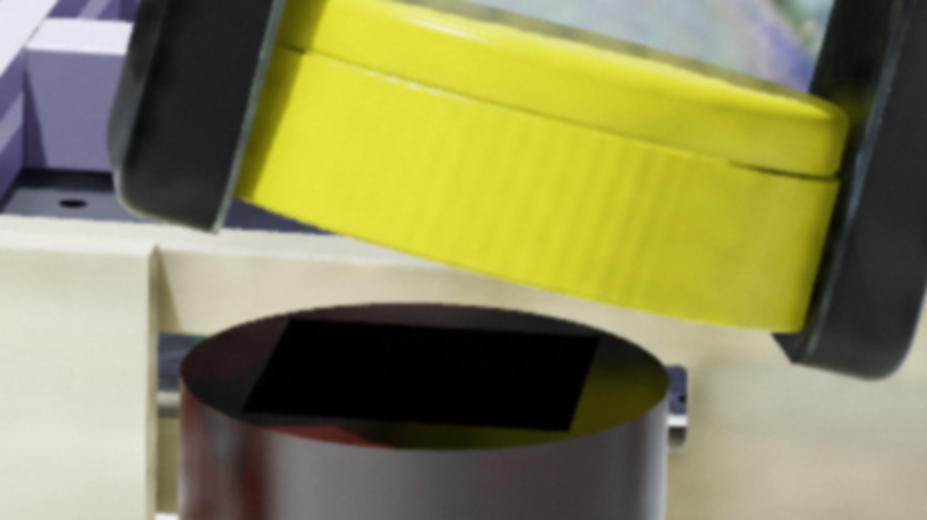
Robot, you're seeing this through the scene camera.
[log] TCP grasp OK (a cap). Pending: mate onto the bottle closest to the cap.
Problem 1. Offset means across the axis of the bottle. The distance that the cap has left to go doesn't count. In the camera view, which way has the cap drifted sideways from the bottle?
To the right
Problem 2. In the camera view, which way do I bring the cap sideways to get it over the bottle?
To the left
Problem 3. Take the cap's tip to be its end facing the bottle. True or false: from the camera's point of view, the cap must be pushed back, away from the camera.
True
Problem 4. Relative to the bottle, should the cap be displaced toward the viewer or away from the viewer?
Away from the viewer
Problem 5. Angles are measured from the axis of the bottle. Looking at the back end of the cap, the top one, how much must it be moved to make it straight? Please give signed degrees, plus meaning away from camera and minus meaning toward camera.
-11°
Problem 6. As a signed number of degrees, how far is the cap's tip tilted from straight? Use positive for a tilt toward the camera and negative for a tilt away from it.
+11°
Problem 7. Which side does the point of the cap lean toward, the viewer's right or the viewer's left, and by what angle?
The viewer's left, 13°
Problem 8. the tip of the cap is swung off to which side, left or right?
left
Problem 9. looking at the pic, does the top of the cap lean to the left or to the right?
right
